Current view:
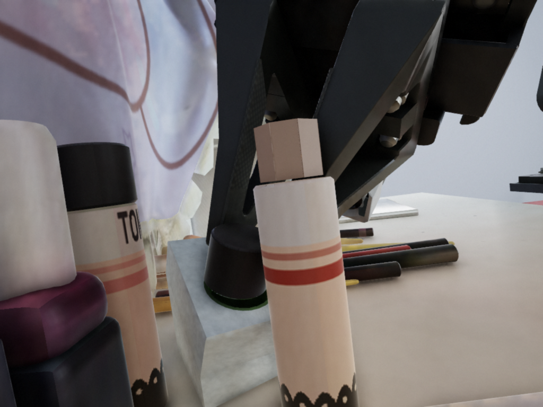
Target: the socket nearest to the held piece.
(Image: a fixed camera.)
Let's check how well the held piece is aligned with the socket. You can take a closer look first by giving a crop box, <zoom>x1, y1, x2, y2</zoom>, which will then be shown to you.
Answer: <zoom>150, 220, 290, 360</zoom>
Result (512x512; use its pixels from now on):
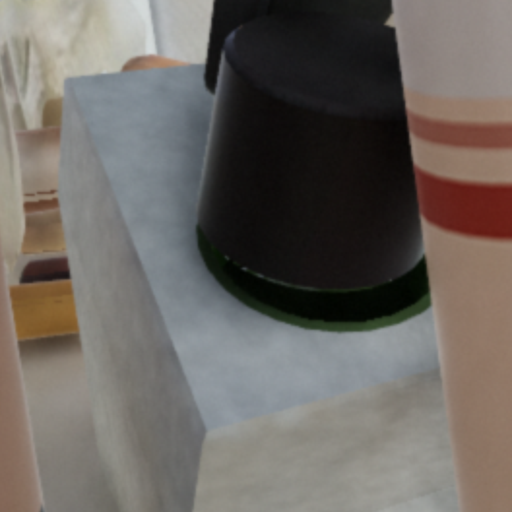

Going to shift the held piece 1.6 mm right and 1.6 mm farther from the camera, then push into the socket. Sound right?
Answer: Not yet. Tilt the held piece's rear end 8° closer to the camera, pivoting on its leading end. Then make that move, and guide it straight in.

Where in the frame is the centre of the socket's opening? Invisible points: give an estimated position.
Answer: [329, 234]

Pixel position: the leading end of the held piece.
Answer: [312, 226]

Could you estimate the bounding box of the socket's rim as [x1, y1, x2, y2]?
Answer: [210, 161, 445, 321]

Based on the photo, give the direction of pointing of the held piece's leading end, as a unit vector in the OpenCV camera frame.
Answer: [-0.21, 0.94, 0.27]

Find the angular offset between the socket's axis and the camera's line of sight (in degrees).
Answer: 50°

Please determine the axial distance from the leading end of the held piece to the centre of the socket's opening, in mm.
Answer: 1.8 mm

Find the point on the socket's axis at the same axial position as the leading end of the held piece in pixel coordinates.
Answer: [332, 217]

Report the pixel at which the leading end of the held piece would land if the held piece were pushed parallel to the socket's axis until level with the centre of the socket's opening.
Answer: [309, 243]

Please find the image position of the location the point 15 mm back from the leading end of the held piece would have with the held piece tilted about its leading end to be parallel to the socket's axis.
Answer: [338, 78]
